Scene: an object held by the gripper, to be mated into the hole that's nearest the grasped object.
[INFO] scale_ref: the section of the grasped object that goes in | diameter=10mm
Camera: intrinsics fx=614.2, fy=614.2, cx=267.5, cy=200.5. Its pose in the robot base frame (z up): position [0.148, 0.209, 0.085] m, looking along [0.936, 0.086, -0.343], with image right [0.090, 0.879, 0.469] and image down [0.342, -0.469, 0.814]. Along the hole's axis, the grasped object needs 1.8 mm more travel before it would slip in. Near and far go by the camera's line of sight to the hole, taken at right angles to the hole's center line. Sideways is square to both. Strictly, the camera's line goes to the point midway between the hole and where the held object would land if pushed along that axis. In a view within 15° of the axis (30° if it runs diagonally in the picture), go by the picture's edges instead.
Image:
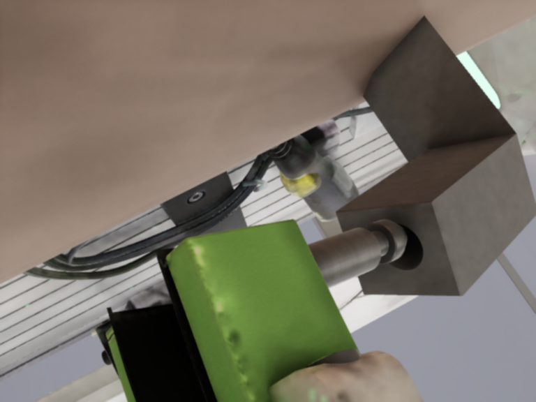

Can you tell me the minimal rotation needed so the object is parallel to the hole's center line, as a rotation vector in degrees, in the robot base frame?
[-8, 7, 6]

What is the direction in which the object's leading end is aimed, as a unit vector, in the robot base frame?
[0.66, 0.75, -0.05]

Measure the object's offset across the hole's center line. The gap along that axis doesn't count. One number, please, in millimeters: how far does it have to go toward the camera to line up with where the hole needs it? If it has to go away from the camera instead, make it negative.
-2.9 mm

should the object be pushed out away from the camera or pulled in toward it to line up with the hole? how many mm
pushed out away from the camera, 2.9 mm

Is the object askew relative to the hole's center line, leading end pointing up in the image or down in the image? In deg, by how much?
down, 10 degrees

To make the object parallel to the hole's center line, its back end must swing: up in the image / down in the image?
down

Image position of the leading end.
(396,236)

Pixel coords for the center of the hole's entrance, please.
(399,246)

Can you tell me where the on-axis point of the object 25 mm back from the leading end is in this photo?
(331,261)

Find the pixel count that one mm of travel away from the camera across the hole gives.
3.1

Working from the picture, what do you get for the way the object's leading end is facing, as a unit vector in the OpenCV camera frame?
[0.70, -0.17, 0.70]

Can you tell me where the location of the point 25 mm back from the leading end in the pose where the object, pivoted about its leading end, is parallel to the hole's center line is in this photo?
(337,285)

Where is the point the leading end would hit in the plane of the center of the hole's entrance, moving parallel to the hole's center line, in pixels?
(400,233)
